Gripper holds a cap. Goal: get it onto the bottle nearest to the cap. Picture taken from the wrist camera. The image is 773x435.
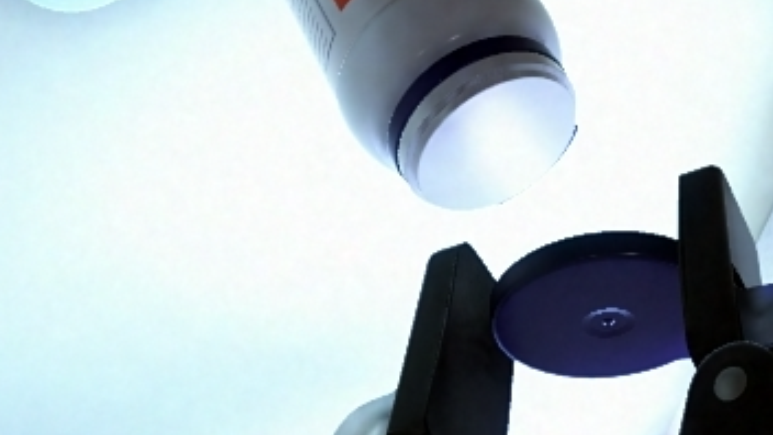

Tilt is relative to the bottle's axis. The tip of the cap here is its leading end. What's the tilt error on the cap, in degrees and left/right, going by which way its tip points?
26° right
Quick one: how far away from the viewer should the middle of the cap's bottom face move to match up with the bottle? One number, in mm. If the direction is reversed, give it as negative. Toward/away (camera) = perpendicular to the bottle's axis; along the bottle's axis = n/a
4.0
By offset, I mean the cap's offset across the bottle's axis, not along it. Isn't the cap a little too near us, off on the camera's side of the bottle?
Yes
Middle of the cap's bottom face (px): x=609, y=297
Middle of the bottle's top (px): x=500, y=147
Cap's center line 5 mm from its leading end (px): x=611, y=325
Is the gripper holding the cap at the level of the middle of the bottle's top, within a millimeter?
No
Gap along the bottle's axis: 41.8 mm
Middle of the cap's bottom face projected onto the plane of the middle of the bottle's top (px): x=500, y=132
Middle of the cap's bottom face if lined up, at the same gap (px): x=607, y=312
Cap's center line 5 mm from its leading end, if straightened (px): x=625, y=321
